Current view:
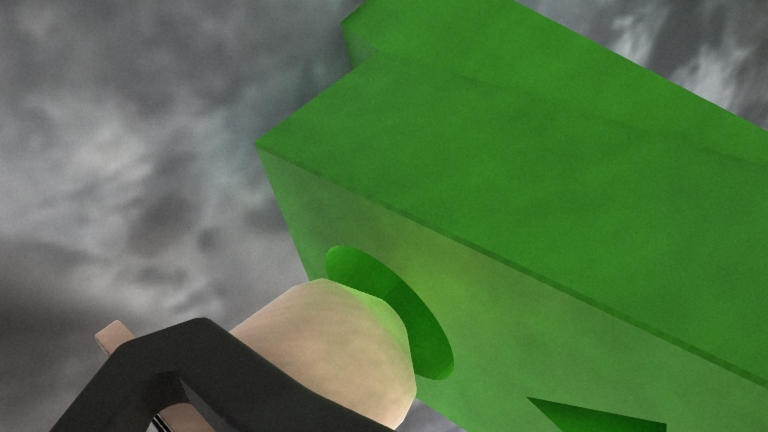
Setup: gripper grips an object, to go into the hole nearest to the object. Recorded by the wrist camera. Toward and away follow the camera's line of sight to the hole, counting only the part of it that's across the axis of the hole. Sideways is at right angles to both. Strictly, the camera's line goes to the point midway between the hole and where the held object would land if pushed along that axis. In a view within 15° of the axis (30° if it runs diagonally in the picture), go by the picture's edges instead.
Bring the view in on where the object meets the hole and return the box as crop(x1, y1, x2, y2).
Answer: crop(300, 150, 550, 400)
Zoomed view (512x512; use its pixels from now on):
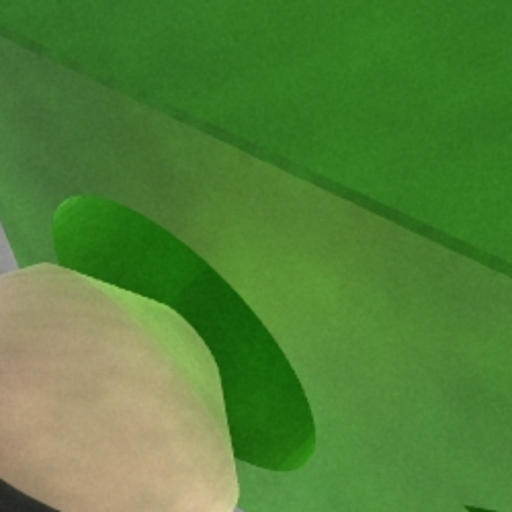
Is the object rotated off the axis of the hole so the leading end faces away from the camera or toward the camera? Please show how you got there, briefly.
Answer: If it were straight, the object would be seen about 68° from end-on
It's seen about 71° from end-on
Its back end leans 71 - 68 = 3° away from the camera, so its leading end points toward the camera
Final answer: toward
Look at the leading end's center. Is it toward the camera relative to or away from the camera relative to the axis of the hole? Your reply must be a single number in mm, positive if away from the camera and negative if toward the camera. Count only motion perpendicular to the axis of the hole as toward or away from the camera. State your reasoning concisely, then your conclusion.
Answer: Leading end at (183, 343), hole at (177, 336)
Gap along the axis ≈ 1.6 mm
Pushed straight in, it lands at (195, 332)
Its miss has a component of 15.8 px toward the camera
Scale that way ≈ 4.16 px/mm
Offset = 15.8 / 4.16 = 3.8 mm
Final answer: -3.8
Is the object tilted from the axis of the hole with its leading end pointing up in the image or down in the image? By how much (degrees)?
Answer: 4° down
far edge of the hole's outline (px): (134, 378)
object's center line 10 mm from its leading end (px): (99, 413)
